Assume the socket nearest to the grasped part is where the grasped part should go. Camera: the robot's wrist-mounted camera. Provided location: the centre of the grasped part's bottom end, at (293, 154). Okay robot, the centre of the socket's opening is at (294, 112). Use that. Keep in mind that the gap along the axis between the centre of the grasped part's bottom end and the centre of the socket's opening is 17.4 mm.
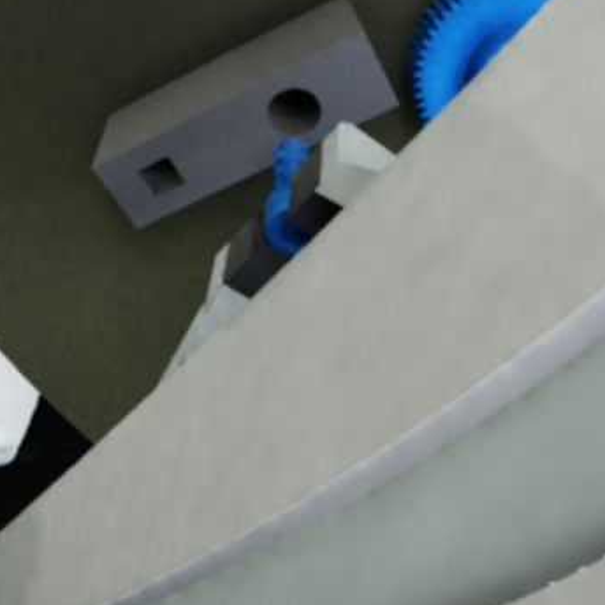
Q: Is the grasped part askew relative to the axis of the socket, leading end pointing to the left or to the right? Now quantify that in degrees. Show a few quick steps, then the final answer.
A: Leading end at (293, 154)
20 mm back along its center line: (297, 208)
If it were straight, that would be at (300, 204)
The difference has a component of 3.6 px to the left
At about 5.12 px/mm, that's 3.6 / 5.12 = 0.7 mm
Its tail end leans asin(0.7 / 20) = 2° that way, so its leading end points to the right
Answer: 2° right
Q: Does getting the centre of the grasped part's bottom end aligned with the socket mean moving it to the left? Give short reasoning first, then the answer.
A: Leading end at (293, 154), socket at (294, 112)
Gap along the axis ≈ 17.4 mm
Pushed straight in, it lands at (288, 119)
Its miss has a component of 7.2 px to the left
Scale that way ≈ 4.17 px/mm
Offset = 7.2 / 4.17 = 1.7 mm
Answer: No
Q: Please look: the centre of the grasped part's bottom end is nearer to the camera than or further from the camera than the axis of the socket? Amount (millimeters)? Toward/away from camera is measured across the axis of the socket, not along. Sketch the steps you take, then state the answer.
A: Leading end at (293, 154), socket at (294, 112)
Gap along the axis ≈ 17.4 mm
Pushed straight in, it lands at (288, 119)
Its miss has a component of 5.9 px further from the camera
Scale that way ≈ 3.74 px/mm
Offset = 5.9 / 3.74 = 1.6 mm
Answer: 1.6 mm further
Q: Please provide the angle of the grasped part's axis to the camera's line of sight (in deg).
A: 32
